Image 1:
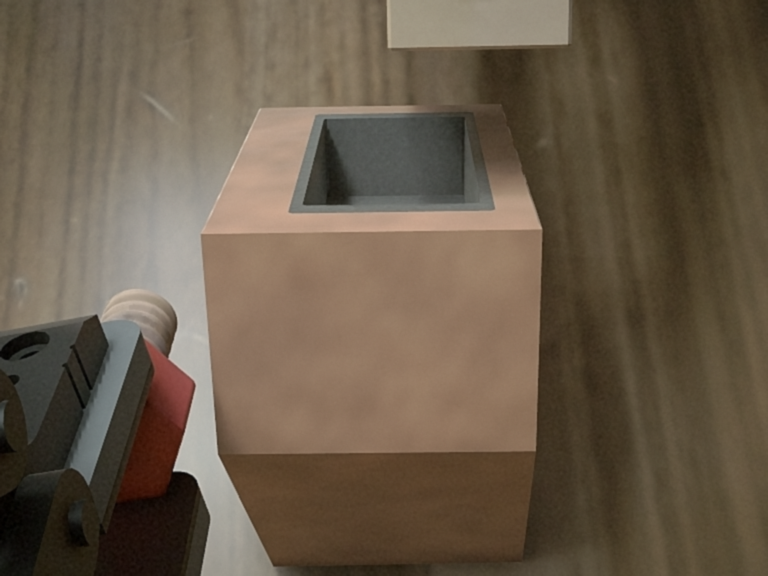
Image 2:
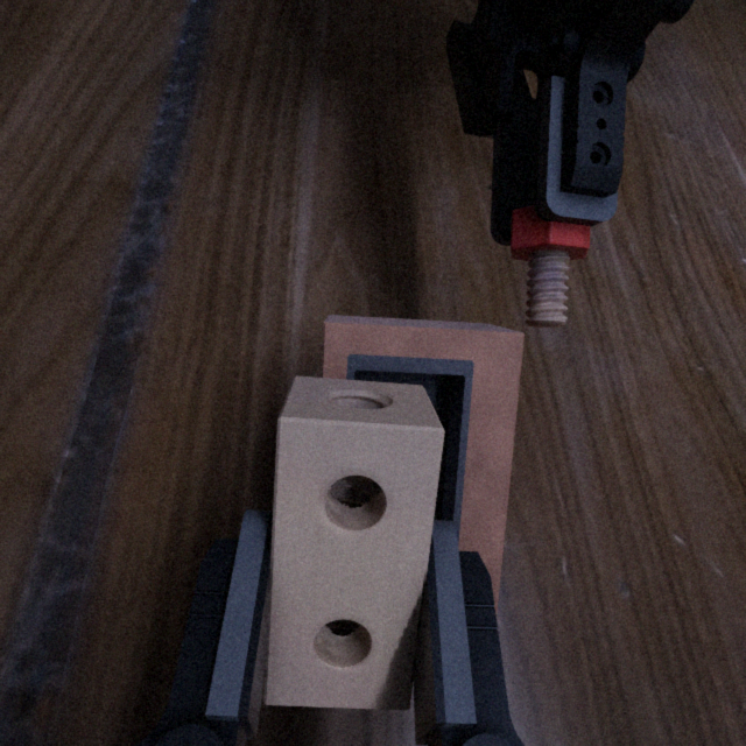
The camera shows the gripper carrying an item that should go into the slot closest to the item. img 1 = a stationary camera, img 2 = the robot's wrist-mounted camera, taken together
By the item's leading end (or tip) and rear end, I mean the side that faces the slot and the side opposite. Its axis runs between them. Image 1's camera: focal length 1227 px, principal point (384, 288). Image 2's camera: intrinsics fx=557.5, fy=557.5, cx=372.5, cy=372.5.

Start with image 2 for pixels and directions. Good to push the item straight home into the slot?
Not yet. Tilt the item's rear end 5° nearer to the camera, pivoting on its leading end. Shift the item 14.8 mm to the right and 5.3 mm further from the camera. Then push it straight in.
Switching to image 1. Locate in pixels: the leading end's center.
(474, 34)
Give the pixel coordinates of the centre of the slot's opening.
(393, 155)
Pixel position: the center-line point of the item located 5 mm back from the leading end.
(474, 7)
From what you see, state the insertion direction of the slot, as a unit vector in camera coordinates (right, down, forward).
[0.02, 0.93, 0.37]
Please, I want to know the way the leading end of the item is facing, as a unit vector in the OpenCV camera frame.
[0.02, 0.96, 0.28]
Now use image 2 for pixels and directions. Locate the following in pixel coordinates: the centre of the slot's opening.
(402, 481)
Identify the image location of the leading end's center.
(348, 502)
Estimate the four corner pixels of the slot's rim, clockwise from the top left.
(354, 369), (465, 375), (447, 585), (343, 581)
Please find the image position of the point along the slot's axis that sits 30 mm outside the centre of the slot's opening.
(415, 525)
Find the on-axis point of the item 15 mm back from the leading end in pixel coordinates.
(348, 535)
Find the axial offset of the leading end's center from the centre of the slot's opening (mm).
23.6
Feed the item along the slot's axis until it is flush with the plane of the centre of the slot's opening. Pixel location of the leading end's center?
(348, 470)
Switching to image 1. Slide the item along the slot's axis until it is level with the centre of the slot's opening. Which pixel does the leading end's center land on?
(473, 157)
